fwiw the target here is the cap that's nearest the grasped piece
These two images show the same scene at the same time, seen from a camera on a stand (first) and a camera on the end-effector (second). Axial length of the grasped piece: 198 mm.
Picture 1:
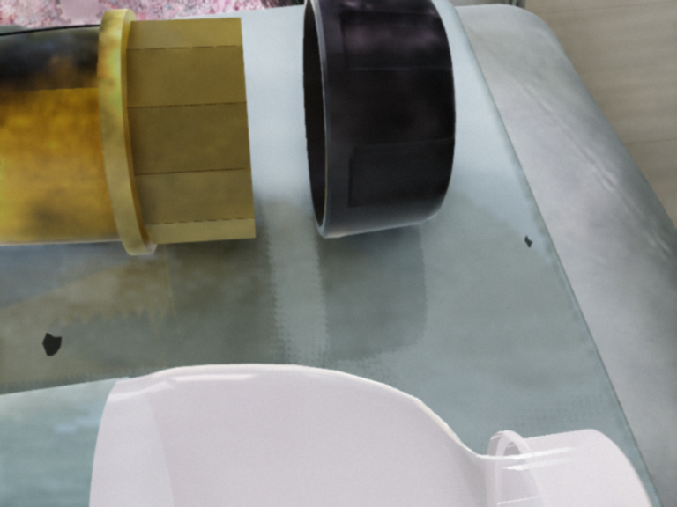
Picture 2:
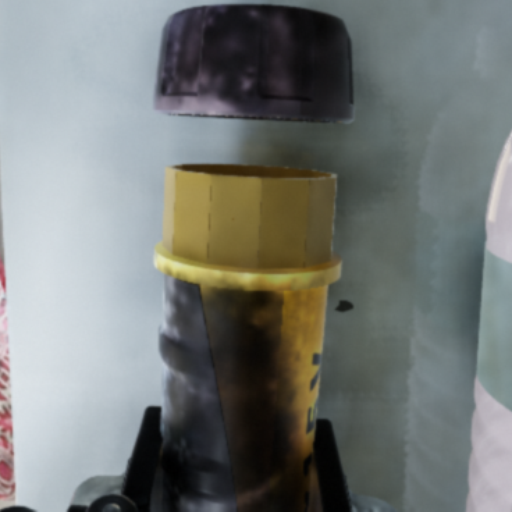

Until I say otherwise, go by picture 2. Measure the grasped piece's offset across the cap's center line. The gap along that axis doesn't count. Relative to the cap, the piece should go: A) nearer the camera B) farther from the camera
A
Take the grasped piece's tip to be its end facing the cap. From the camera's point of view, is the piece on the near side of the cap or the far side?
The far side.
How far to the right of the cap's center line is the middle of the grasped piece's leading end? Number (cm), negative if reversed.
0.1
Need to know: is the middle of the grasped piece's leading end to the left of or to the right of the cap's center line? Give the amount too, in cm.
right, 0.1 cm
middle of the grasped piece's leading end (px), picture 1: [248, 129]
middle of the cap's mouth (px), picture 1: [313, 116]
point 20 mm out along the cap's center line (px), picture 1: [218, 120]
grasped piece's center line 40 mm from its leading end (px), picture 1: [53, 139]
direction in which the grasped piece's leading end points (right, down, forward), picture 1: [0.99, -0.07, 0.11]
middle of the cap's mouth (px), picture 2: [252, 118]
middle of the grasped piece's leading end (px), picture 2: [251, 170]
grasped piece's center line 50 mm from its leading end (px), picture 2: [241, 351]
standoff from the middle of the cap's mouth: 1.4 cm
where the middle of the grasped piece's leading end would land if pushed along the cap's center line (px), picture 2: [254, 118]
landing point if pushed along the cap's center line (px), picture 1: [313, 126]
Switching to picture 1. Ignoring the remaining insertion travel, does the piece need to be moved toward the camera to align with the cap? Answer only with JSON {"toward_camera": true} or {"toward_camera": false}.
{"toward_camera": true}
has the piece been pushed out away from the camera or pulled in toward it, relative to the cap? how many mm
pushed out away from the camera, 1 mm
